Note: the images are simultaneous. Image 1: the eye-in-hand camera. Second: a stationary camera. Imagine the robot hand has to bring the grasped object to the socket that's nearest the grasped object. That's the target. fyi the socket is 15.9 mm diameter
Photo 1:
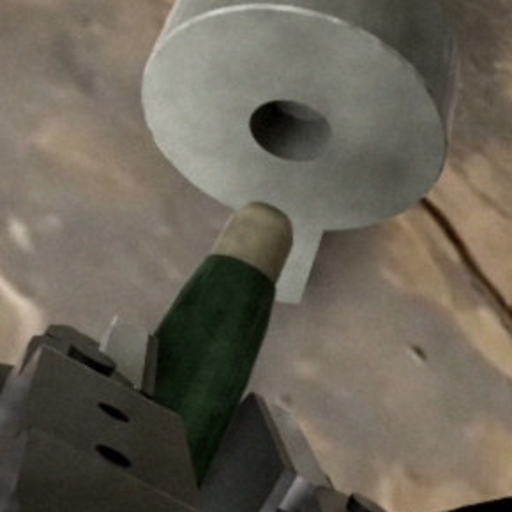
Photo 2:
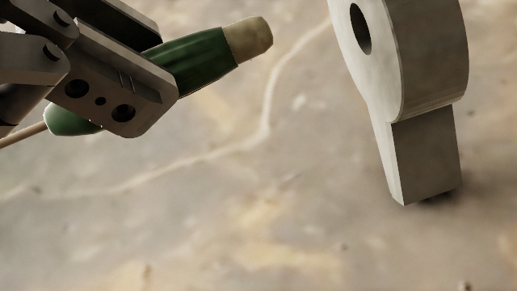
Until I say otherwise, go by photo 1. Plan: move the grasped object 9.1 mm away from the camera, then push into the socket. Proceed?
No. Tilt the grasped object's back end 8° right and 10° towards the camera, pivoting on its leading end. Then make that move, and guide it straight in.
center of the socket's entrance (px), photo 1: x=291, y=132
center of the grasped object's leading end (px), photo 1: x=270, y=212
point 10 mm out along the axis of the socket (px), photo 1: x=278, y=171
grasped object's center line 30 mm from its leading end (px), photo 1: x=190, y=376
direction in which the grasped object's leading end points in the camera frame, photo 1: [0.37, -0.80, 0.48]
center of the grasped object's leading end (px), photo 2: x=270, y=29
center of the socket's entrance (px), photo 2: x=360, y=29
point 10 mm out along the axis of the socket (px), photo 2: x=328, y=39
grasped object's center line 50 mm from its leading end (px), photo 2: x=107, y=98
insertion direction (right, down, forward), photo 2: [0.93, -0.31, 0.18]
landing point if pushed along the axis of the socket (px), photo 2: x=357, y=1
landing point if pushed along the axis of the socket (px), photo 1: x=305, y=99
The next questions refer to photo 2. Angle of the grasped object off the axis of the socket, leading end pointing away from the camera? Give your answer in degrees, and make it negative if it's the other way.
-12
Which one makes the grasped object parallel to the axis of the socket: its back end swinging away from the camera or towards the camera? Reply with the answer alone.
towards
